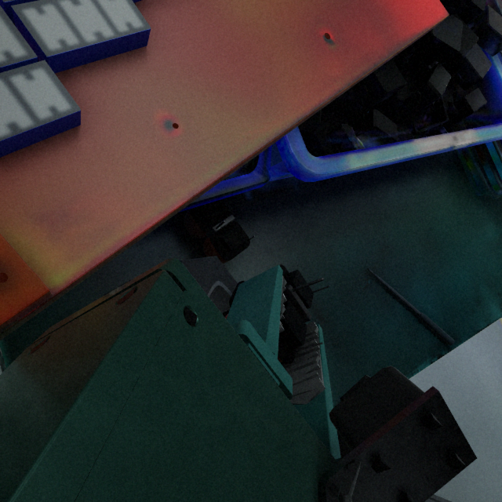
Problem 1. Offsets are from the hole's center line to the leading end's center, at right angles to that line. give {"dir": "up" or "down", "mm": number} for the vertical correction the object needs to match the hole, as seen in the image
{"dir": "up", "mm": 1.8}
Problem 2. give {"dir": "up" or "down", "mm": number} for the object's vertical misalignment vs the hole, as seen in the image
{"dir": "down", "mm": 1.8}
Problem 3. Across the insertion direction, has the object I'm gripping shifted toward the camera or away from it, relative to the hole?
It has shifted away from the camera.
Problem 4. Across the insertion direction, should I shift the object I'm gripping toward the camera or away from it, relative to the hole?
I should shift it toward the camera.
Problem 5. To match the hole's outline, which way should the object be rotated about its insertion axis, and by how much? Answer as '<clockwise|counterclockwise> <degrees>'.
counterclockwise 1.6
